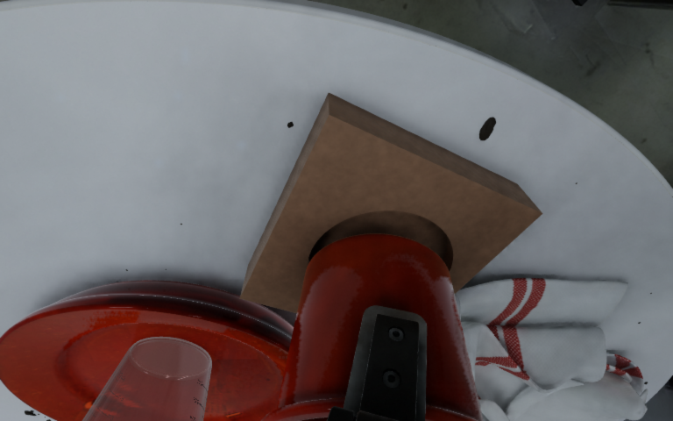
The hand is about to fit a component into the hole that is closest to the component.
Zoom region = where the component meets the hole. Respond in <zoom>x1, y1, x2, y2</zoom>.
<zoom>240, 100, 560, 420</zoom>
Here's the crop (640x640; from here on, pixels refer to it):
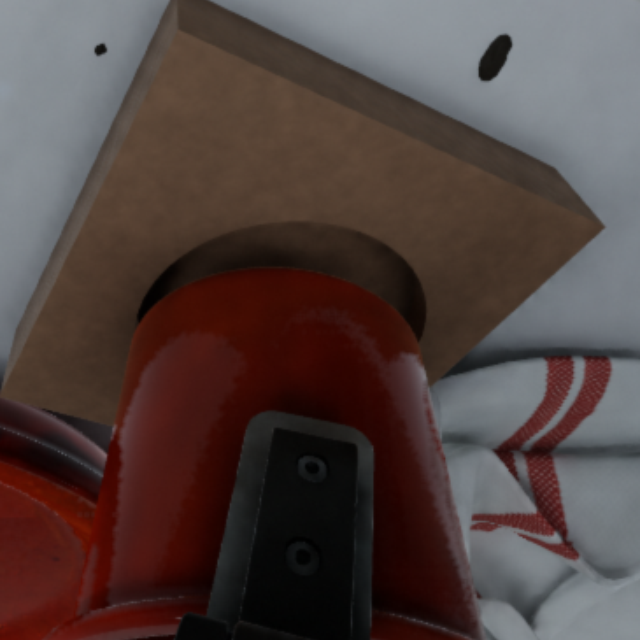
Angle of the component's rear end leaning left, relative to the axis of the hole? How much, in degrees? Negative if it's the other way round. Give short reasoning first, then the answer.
Leading end at (271, 358)
10 mm back along its center line: (271, 389)
If it were straight, that would be at (276, 387)
The difference has a component of 4.7 px left
At about 3.7 px/mm, that's 4.7 / 3.7 = 1.3 mm
Its rear end leans asin(1.3 / 10) = 7° that way, so its leading end points right
Answer: 7
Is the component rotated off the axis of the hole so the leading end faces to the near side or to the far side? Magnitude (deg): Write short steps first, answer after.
If it were straight, the component would be seen about 50° from end-on
It's seen about 53° from end-on
Its rear end leans 53 - 50 = 3° to the far side, so its leading end points to the near side
Answer: near side, 3°
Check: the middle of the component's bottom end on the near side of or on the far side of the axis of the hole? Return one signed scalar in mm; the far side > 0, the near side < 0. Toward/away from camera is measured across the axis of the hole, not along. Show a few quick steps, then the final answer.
Leading end at (271, 358), hole at (279, 335)
Gap along the axis ≈ 7.2 mm
Pushed straight in, it lands at (268, 339)
Its miss has a component of 2.5 px to the far side
Scale that way ≈ 2.32 px/mm
Offset = 2.5 / 2.32 = 1.1 mm
Answer: 1.1
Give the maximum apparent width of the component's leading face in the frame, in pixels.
276 px
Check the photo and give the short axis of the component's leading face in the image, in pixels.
169 px
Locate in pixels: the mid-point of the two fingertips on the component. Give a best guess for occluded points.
(303, 461)
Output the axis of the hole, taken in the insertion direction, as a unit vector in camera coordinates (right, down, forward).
[-0.03, -0.61, 0.79]
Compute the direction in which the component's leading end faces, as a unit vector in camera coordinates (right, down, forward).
[0.09, -0.66, 0.75]
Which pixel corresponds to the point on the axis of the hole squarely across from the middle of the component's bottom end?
(283, 354)
